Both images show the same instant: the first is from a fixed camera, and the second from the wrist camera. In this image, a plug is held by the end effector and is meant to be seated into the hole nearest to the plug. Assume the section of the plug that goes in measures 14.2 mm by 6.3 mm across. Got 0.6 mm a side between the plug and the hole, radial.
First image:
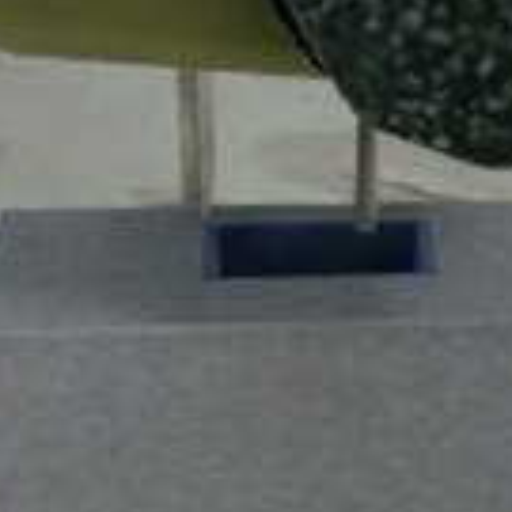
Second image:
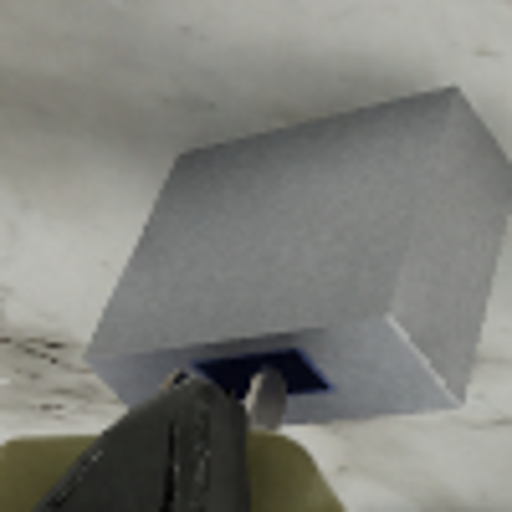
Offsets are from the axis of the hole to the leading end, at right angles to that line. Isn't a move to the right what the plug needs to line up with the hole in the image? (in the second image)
Yes
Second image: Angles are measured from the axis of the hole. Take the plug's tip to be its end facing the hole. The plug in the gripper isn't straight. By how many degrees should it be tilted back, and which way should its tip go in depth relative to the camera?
2°, tip toward the camera
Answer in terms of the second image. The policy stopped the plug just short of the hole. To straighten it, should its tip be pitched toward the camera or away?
Its tip should be pitched toward the camera.
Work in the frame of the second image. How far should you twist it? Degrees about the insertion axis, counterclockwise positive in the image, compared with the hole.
+8
